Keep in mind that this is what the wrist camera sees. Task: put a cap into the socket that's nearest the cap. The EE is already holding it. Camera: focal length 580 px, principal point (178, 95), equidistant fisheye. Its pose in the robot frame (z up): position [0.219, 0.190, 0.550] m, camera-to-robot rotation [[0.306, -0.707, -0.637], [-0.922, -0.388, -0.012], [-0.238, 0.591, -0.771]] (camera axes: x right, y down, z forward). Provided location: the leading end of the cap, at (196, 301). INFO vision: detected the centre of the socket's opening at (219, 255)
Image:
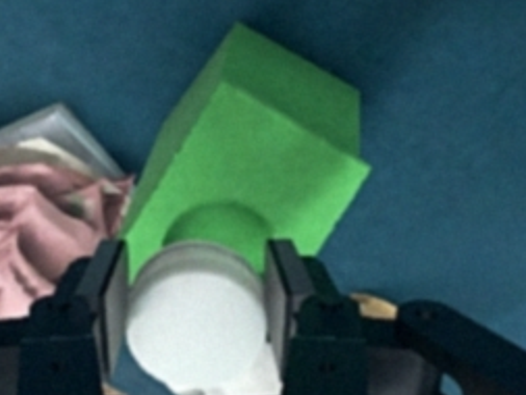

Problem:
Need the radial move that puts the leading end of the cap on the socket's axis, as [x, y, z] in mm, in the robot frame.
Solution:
[4.0, -6.3, -2.7]
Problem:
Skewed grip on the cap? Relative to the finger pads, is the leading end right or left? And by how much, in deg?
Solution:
0°
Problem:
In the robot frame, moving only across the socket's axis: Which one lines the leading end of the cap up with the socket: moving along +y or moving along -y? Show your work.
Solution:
Move right ≈ 7.8 mm, along [0.37, -0.90, -0.25]
Move to the far side ≈ -1.5 mm, along [-0.75, -0.44, 0.50]
y: 7.8 × -0.9 + -1.5 × -0.44 = -6.4 mm
Answer: -y
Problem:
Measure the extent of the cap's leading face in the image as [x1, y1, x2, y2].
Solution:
[129, 239, 263, 358]
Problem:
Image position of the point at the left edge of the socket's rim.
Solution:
(160, 258)
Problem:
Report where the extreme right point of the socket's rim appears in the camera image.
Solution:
(278, 251)
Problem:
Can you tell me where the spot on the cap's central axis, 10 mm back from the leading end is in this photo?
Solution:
(196, 317)
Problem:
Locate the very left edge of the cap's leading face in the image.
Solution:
(129, 304)
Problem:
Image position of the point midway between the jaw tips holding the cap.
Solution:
(196, 282)
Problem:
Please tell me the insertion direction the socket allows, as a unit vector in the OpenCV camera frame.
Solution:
[0.03, -0.10, 0.99]
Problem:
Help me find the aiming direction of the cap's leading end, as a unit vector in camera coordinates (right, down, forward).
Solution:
[0.03, -0.09, 1.00]
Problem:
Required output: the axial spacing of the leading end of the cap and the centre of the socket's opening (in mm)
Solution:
31.4 mm
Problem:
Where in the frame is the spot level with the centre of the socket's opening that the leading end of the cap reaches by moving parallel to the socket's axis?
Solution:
(196, 260)
